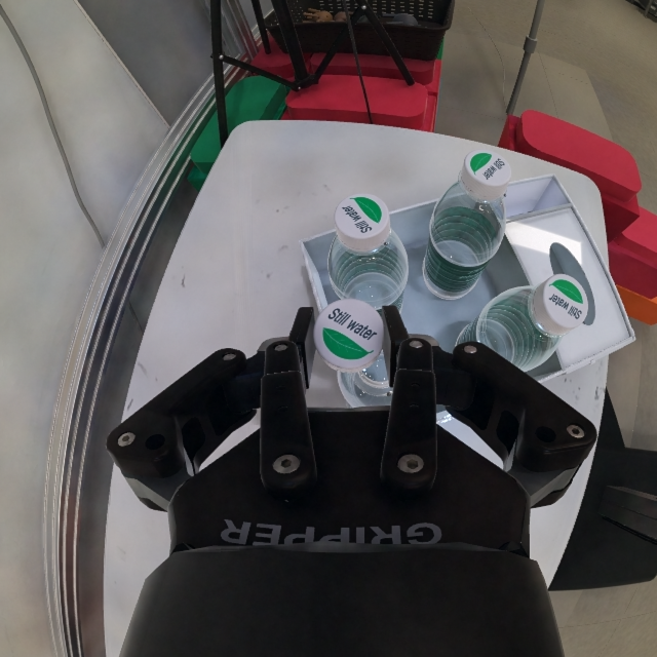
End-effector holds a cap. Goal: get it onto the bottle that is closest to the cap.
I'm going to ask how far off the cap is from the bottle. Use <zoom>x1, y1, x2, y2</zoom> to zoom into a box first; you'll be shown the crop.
<zoom>260, 250, 450, 440</zoom>
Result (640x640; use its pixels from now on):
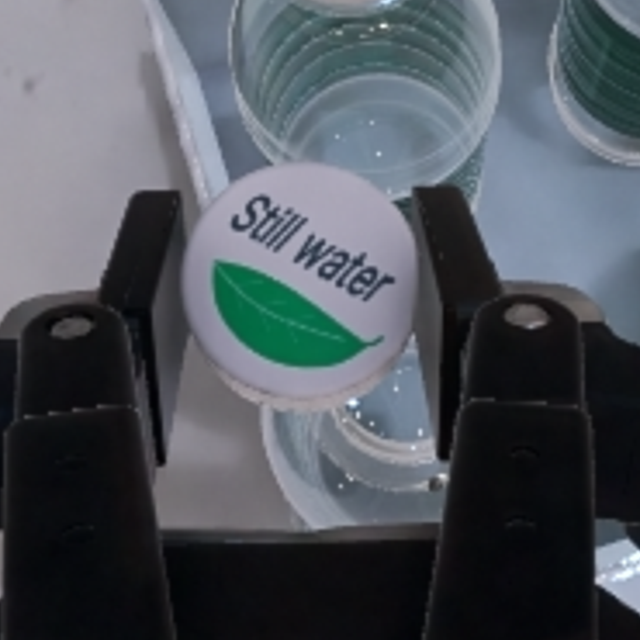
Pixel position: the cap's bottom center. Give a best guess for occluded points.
(302, 297)
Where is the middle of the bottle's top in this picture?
(406, 367)
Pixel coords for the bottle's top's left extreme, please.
(318, 370)
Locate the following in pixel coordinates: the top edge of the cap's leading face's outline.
(300, 186)
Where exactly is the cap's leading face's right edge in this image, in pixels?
(417, 295)
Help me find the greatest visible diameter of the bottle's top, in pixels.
176 px
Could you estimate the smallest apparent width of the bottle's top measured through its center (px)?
172 px
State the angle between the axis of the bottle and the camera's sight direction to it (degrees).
8°
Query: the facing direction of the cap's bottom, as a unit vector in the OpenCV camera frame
[0.07, 0.21, 0.98]
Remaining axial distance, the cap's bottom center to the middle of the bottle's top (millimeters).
Hard to tell when looking along the axis: roughly 2 to 19 mm. A side view would settle it.
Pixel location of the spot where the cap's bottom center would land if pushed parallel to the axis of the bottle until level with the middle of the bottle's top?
(306, 305)
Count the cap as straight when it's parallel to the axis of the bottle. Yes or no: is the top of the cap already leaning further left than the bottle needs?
no
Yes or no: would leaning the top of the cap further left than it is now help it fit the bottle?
yes
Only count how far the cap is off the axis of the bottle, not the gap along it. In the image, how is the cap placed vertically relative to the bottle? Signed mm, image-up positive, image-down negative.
+10 mm
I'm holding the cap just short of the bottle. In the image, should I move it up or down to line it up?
down
